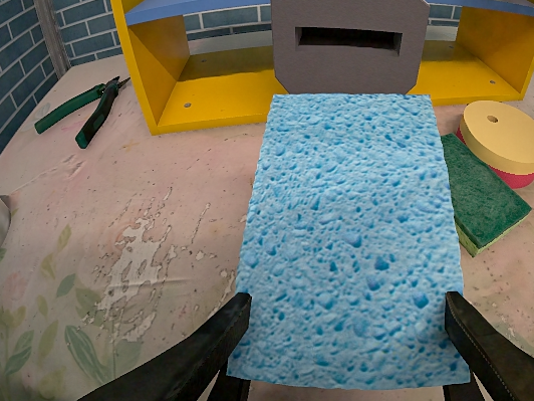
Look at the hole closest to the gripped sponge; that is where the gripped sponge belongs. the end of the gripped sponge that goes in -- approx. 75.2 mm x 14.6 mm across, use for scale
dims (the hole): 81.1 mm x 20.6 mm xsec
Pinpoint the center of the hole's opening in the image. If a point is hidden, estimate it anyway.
[348, 41]
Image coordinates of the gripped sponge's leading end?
[351, 102]
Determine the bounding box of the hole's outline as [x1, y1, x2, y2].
[294, 26, 402, 57]
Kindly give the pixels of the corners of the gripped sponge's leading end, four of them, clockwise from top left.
[273, 93], [429, 93], [424, 113], [278, 113]
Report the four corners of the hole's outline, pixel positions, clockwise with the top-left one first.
[294, 26], [402, 32], [399, 57], [295, 51]
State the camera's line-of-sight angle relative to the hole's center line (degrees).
21 degrees
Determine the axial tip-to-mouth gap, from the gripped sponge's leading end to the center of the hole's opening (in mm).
94.3 mm
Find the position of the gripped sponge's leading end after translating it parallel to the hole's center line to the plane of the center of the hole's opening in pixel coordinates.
[350, 36]
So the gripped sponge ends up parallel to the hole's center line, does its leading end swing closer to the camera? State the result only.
No
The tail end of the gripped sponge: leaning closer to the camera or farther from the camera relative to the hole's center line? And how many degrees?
Farther, 13 degrees
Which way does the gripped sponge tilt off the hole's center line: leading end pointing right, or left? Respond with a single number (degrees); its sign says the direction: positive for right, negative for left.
0
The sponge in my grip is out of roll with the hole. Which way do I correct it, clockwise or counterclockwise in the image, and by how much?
Clockwise, by 4°.
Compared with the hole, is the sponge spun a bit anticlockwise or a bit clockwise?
anticlockwise
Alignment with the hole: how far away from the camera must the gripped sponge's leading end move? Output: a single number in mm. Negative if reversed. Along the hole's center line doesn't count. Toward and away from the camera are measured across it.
4.3
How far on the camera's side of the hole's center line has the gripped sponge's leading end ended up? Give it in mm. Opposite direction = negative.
4.3
